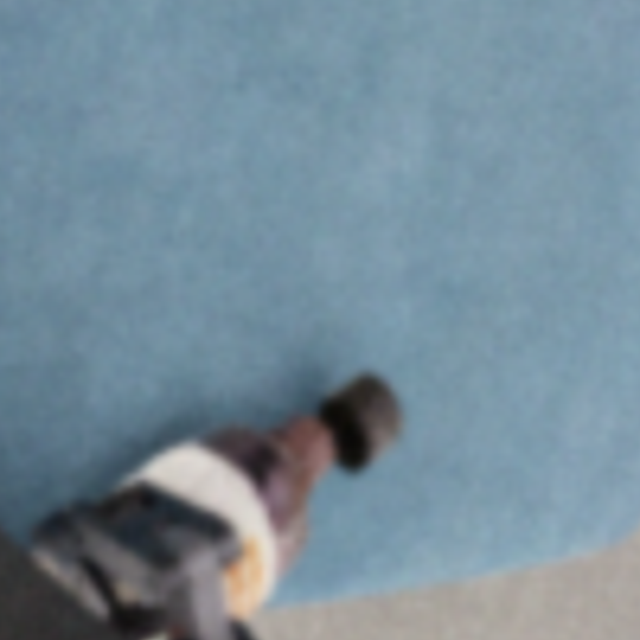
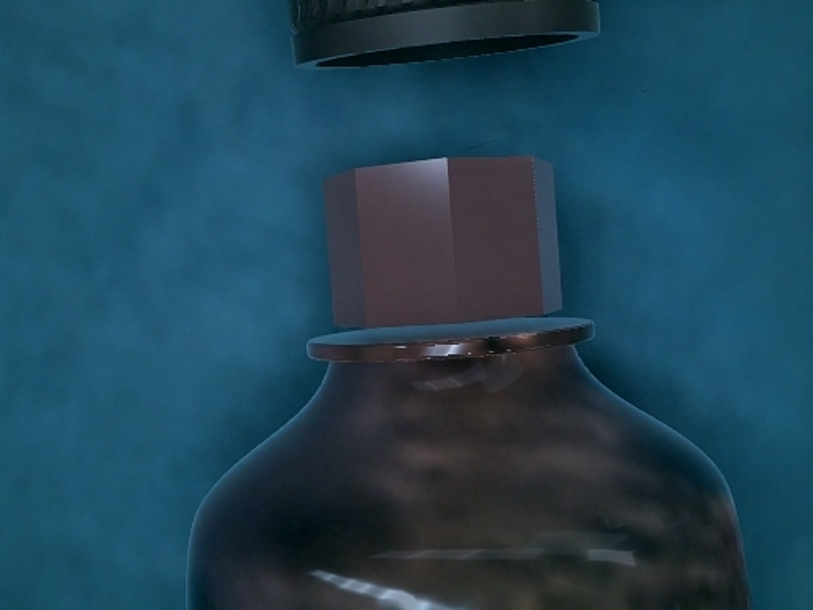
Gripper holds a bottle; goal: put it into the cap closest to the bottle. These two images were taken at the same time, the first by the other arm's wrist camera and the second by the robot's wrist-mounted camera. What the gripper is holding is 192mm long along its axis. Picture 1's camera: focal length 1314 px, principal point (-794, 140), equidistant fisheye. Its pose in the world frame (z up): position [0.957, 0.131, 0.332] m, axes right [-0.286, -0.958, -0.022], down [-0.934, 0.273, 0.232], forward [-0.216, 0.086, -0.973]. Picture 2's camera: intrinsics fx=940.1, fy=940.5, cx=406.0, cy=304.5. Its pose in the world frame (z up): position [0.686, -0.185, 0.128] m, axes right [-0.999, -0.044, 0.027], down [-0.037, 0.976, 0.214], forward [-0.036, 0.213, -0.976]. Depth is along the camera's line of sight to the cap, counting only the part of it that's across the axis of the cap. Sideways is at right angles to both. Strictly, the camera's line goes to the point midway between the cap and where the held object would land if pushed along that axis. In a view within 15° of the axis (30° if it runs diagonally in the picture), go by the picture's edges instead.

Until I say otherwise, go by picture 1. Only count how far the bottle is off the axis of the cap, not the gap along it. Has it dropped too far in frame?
No
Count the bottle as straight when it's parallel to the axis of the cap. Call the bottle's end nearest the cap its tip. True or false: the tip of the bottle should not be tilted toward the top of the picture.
True
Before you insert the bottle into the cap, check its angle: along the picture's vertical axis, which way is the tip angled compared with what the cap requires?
Up
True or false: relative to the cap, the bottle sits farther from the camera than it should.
True
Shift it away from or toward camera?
Toward
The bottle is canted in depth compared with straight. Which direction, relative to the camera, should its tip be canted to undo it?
Toward the camera
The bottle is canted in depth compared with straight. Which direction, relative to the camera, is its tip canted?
Away from the camera
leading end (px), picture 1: (309, 441)
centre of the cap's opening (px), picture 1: (343, 435)
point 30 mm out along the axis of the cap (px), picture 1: (286, 477)
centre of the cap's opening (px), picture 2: (446, 51)
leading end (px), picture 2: (438, 171)
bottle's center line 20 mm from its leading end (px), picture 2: (451, 352)
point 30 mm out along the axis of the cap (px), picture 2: (472, 338)
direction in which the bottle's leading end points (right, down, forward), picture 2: [-0.07, -1.00, -0.04]
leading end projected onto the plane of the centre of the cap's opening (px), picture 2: (427, 57)
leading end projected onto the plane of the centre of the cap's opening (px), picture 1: (332, 424)
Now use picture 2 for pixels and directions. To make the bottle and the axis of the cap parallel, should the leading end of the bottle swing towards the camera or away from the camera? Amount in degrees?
9 degrees towards
